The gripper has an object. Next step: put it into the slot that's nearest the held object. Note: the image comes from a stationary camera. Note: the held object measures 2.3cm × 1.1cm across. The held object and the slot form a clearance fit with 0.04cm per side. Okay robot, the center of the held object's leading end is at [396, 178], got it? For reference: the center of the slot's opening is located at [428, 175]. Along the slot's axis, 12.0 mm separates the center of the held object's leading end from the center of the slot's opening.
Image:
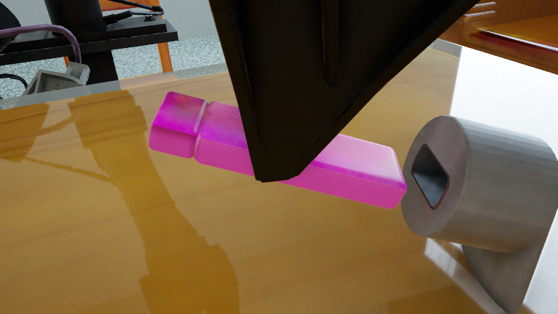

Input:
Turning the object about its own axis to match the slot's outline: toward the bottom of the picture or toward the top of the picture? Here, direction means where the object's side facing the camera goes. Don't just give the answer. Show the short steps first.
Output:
Across its leading end, its midline runs from [389, 189] to [403, 167]
Matched to the slot, that would run from [389, 190] to [402, 165]
So it's rolled about 8° toward the bottom of the picture
=> up
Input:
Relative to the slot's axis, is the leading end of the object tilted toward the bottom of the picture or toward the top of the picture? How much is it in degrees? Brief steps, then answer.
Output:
Leading end at [396, 178]
50 mm back along its center line: [249, 141]
If it were straight, that would be at [248, 147]
The difference has a component of 6.4 px toward the top of the picture
At about 3.2 px/mm, that's 6.4 / 3.2 = 2.0 mm
Its back end leans asin(2.0 / 50) = 2° that way, so its leading end points toward the bottom of the picture
=> down, 2 degrees
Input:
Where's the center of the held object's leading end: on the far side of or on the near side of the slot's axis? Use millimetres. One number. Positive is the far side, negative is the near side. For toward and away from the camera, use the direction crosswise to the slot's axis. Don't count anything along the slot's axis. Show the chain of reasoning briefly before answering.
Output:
Leading end at [396, 178], slot at [428, 175]
Gap along the axis ≈ 12.0 mm
Pushed straight in, it lands at [429, 185]
Its miss has a component of 2.9 px to the near side
Scale that way ≈ 1.51 px/mm
Offset = 2.9 / 1.51 = 1.9 mm
=> -1.9
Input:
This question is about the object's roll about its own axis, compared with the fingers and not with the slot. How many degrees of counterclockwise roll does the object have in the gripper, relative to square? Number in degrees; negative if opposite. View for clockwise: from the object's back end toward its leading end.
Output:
-6
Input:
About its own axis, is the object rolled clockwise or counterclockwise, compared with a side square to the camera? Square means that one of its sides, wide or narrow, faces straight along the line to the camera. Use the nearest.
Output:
clockwise
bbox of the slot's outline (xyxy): [411, 143, 450, 210]
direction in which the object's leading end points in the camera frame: [0.96, 0.24, 0.15]
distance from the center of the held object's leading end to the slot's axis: 3.9 mm
